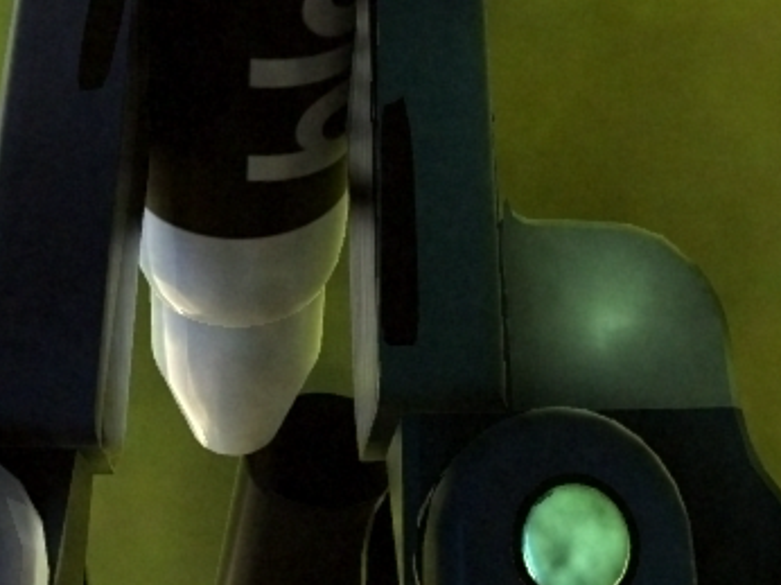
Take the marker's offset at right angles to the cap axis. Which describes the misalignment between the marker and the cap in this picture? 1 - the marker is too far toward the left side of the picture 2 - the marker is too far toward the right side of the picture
1
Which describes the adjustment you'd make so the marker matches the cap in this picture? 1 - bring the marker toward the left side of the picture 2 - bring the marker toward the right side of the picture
2
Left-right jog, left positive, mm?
-8.4 mm
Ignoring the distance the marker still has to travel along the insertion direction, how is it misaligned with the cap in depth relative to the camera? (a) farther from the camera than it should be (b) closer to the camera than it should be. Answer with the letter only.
b
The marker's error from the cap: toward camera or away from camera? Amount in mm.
Toward camera, 2.8 mm.
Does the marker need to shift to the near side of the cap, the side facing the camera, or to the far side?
far
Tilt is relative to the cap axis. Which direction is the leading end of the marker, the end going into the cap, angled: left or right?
right
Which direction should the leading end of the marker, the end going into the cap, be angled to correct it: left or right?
left
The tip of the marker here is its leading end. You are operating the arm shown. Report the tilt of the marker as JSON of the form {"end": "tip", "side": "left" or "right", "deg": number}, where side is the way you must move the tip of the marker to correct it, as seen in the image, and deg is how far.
{"end": "tip", "side": "left", "deg": 2}
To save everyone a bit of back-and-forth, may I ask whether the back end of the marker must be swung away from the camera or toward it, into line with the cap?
Away
